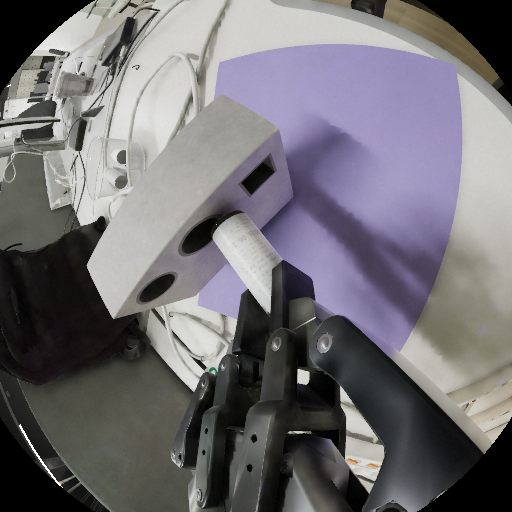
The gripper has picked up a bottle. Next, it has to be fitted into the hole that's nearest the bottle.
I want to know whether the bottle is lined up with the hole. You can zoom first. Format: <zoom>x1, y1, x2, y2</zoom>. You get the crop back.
<zoom>150, 170, 310, 330</zoom>
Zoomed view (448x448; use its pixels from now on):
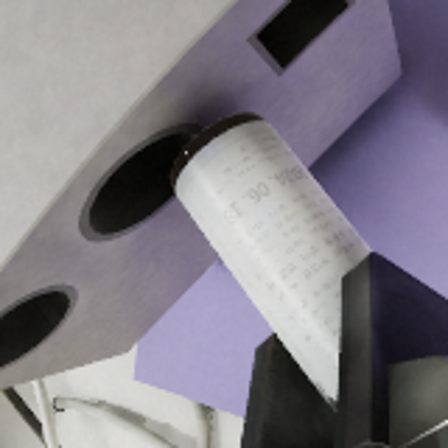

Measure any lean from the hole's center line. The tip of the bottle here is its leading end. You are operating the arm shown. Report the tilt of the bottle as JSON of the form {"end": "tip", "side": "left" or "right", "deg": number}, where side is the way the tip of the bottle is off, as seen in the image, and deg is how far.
{"end": "tip", "side": "right", "deg": 5.8}

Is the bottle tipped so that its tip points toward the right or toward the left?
Its tip points toward the right.

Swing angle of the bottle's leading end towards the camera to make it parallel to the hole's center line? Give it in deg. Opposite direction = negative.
+2.0

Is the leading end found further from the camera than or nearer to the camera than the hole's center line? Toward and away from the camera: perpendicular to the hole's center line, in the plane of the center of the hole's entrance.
further

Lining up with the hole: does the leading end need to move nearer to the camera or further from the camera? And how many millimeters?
nearer, 3 mm
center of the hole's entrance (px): x=146, y=185
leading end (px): x=215, y=148
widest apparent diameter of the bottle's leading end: 113 px
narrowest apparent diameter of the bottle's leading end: 47 px
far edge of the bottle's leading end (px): x=227, y=166
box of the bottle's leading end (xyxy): [166, 108, 261, 186]
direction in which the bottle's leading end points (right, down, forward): [-0.59, -0.77, 0.22]
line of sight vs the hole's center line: 65.7°
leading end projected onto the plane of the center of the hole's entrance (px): x=205, y=138
